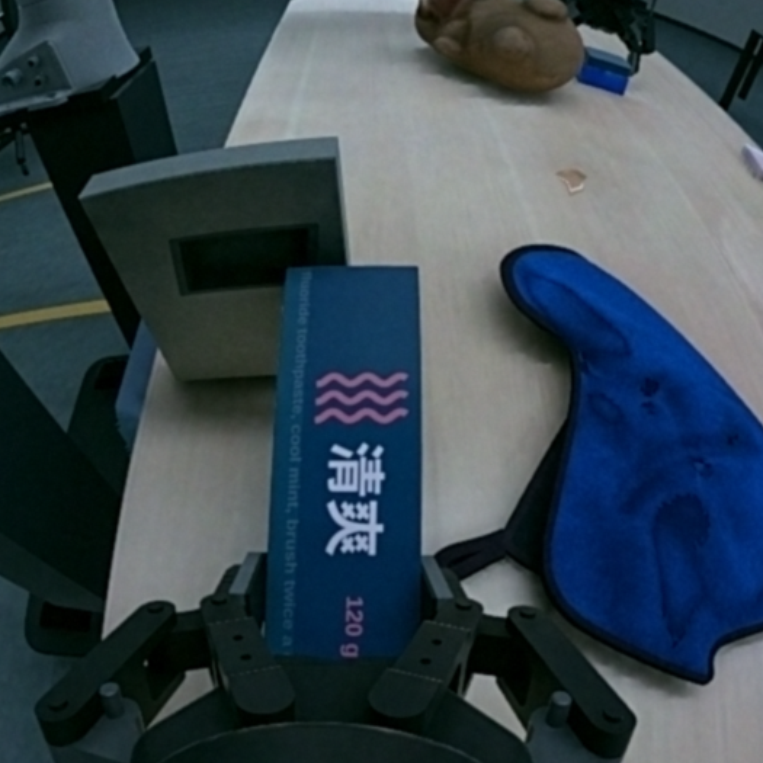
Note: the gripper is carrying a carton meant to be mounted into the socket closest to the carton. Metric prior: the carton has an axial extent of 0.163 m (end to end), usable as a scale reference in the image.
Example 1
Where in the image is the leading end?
(349, 283)
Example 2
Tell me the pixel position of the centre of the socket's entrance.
(243, 260)
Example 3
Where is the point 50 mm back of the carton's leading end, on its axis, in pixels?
(344, 391)
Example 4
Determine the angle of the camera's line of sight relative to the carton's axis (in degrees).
55.7°
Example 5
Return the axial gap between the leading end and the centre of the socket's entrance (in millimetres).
4.5 mm
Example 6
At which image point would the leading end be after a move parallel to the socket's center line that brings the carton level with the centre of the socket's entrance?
(349, 277)
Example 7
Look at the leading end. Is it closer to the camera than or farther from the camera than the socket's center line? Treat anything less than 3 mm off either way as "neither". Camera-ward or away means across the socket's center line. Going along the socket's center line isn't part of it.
neither
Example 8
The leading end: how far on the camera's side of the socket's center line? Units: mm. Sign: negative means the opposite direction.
-1.8
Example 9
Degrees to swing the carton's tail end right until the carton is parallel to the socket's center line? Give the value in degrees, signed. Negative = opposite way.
-2.6
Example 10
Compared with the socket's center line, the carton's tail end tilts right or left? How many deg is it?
Right, 2.6°
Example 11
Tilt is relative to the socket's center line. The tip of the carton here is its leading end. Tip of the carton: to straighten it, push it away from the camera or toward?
Away
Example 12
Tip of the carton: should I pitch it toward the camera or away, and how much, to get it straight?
Away, 13.5°
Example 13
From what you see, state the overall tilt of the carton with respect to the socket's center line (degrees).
13.7°
